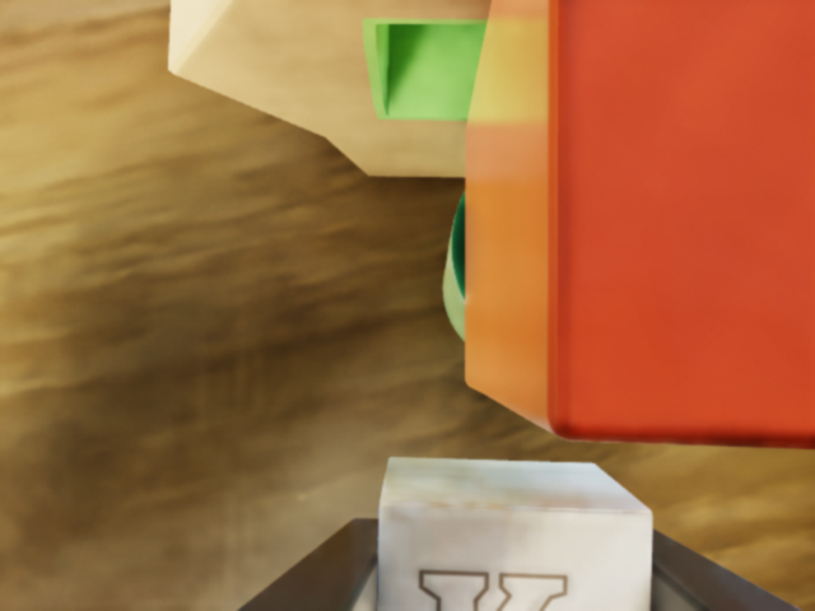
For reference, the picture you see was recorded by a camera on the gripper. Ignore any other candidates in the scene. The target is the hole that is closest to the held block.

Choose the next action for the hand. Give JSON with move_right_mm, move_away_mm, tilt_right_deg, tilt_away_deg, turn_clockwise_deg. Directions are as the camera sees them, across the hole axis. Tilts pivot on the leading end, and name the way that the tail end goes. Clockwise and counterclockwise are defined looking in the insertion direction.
{"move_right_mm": 0.4, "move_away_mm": -8.8, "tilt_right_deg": 1, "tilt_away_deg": -3, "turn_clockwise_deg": 0}
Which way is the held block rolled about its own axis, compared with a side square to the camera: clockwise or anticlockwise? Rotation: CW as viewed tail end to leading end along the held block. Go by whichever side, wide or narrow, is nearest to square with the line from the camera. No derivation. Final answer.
Clockwise
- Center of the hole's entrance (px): (509, 78)
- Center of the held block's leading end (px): (501, 479)
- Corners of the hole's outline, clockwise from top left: (371, 22), (680, 26), (610, 119), (385, 116)
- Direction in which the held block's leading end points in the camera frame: [0.03, -1.00, 0.02]
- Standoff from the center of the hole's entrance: 48.8 mm
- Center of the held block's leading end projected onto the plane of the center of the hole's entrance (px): (505, 102)
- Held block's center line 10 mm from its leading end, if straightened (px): (501, 559)
